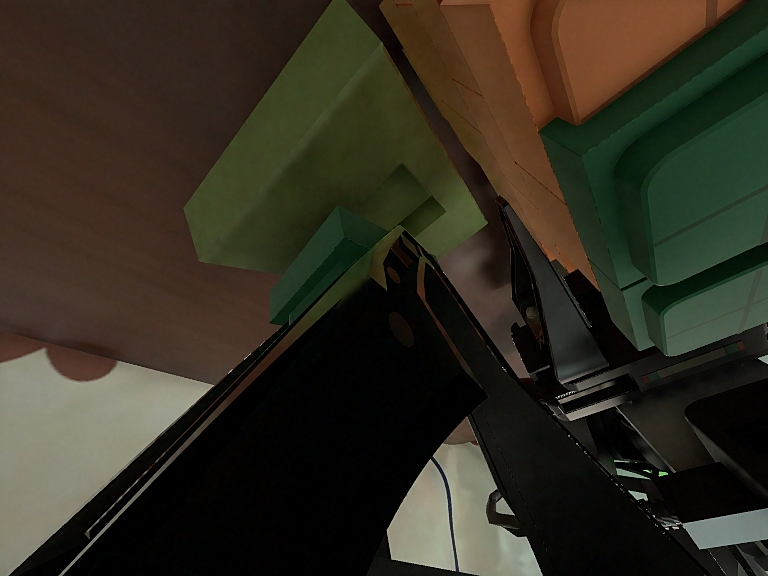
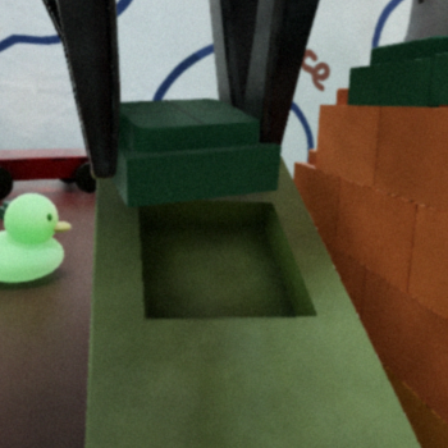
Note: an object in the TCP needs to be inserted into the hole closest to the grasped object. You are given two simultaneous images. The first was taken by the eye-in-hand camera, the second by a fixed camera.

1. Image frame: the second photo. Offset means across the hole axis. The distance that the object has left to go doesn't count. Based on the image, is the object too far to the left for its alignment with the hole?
Yes
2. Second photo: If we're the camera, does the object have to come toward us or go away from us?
toward us
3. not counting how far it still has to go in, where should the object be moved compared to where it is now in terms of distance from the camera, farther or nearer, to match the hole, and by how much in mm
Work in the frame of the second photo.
nearer, 9.5 mm
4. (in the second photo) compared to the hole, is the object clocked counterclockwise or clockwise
counterclockwise
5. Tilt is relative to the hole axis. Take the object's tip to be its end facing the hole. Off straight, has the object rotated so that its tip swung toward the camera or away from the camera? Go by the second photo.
Toward the camera
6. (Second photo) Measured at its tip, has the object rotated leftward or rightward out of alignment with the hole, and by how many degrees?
Rightward, 10°
